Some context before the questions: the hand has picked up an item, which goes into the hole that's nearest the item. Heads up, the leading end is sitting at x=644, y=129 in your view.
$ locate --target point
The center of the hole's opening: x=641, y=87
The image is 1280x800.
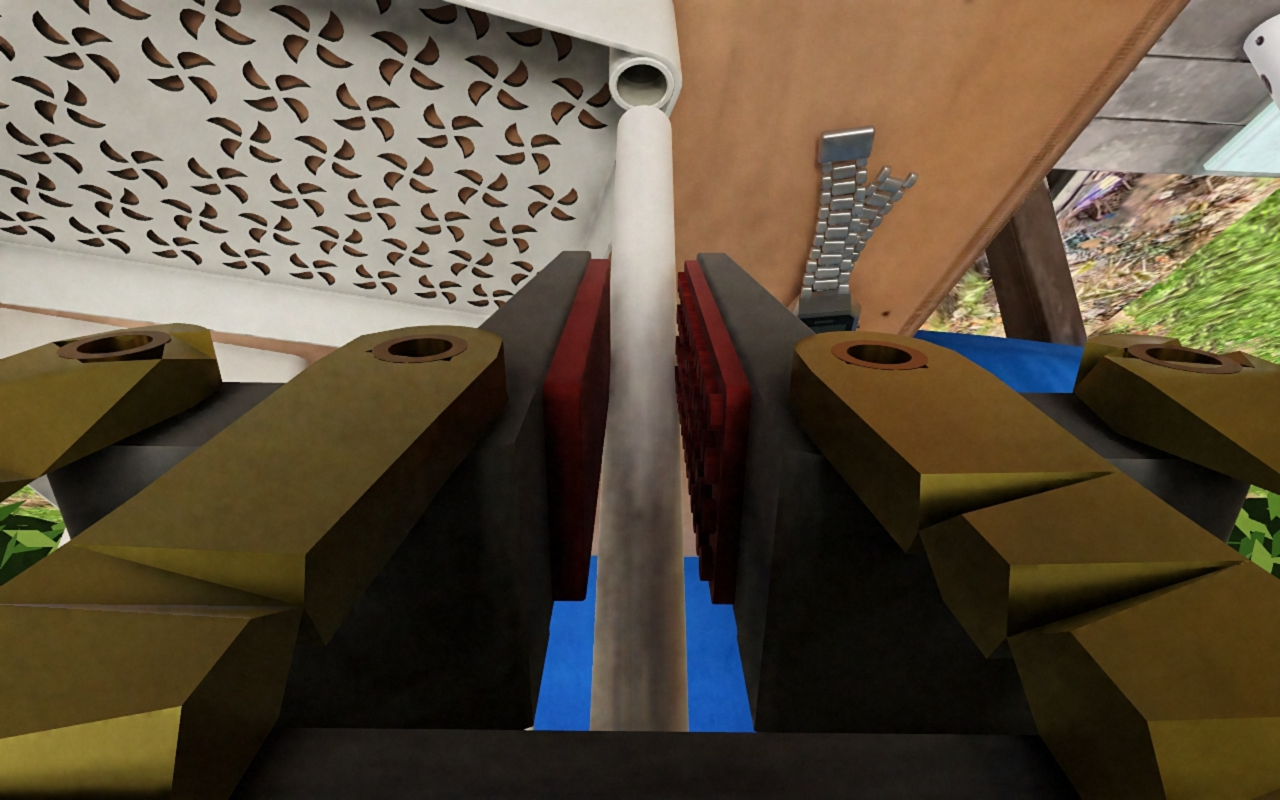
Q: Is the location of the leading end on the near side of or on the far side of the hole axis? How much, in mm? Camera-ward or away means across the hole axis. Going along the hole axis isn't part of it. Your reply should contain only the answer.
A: Near side, 5.7 mm
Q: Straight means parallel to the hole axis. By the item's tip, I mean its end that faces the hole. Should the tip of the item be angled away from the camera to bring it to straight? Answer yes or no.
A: no
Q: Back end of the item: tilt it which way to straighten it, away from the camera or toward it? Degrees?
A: Away from the camera, 9°
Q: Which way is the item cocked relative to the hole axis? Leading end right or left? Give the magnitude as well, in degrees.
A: Right, 1°
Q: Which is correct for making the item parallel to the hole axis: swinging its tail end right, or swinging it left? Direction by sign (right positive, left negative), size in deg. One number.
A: 1
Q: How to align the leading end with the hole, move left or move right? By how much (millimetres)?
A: Left, 0.4 mm
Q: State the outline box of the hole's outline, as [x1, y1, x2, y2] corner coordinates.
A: [617, 65, 666, 108]
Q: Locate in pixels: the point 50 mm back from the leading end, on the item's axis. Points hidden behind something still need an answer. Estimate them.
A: x=642, y=293
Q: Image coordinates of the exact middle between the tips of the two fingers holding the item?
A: x=643, y=329
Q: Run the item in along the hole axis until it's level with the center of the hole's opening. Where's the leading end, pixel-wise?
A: x=643, y=67
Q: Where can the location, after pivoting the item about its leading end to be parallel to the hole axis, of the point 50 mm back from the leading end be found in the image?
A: x=647, y=318
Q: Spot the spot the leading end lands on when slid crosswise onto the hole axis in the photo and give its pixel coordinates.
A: x=642, y=149
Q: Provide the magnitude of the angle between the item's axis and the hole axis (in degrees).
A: 9°
